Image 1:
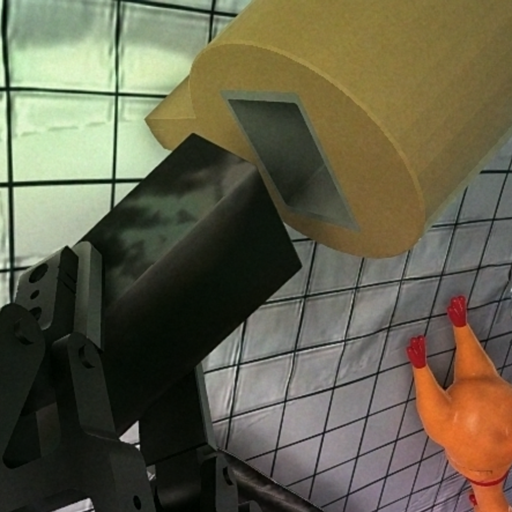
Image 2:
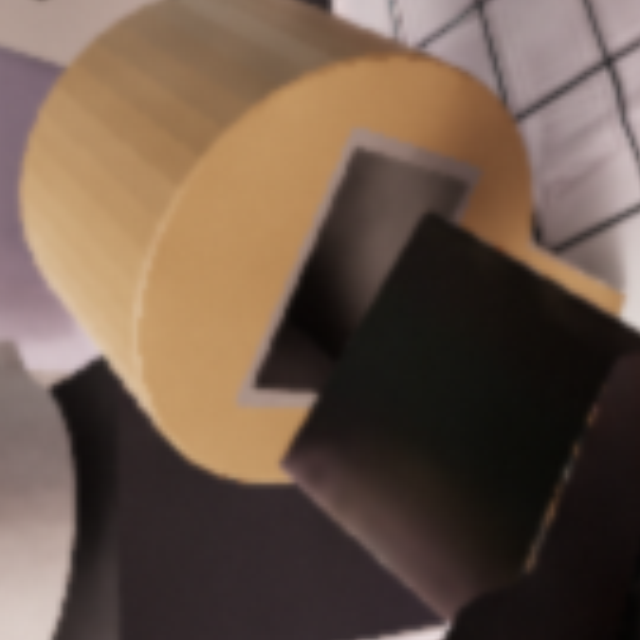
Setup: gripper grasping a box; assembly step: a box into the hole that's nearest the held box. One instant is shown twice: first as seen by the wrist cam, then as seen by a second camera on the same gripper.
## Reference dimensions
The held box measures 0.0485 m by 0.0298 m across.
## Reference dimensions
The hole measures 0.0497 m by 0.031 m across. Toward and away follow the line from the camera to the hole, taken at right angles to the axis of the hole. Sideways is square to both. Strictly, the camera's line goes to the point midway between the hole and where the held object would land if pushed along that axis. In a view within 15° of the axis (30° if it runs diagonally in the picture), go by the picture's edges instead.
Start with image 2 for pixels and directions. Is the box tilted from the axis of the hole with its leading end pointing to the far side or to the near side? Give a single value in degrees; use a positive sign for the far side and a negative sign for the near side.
-5.4

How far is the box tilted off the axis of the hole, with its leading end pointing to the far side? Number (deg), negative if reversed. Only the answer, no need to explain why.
-5.4

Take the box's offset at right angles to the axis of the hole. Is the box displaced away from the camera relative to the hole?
No

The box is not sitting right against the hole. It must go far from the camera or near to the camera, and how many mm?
Far from the camera, by 3.1 mm.

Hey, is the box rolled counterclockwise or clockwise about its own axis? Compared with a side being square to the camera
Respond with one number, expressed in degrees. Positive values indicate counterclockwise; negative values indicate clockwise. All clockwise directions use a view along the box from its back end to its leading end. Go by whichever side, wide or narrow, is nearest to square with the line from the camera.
+9.6

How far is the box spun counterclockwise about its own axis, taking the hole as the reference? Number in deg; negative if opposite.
-10.2

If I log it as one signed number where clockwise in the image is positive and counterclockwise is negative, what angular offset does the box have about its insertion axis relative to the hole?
10.2°

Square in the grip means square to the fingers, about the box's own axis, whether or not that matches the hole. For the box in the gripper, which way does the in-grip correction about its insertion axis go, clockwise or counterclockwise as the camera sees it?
counterclockwise
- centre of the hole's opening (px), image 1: (290, 162)
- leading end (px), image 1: (251, 200)
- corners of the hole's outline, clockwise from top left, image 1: (226, 98), (296, 102), (353, 225), (286, 205)
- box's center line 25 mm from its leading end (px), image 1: (192, 256)
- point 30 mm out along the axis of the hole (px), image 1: (228, 227)
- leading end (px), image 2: (401, 350)
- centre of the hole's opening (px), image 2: (366, 280)
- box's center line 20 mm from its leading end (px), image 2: (482, 408)
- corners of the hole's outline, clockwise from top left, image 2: (356, 143), (469, 182), (374, 397), (250, 389)
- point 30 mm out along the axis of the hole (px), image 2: (463, 353)
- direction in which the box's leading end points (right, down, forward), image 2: [-0.72, -0.36, 0.59]
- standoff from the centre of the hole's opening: 21.2 mm
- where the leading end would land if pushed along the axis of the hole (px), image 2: (336, 297)
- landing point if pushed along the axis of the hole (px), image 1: (296, 153)

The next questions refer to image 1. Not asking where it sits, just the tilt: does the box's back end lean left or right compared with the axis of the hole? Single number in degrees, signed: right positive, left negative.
-3.2
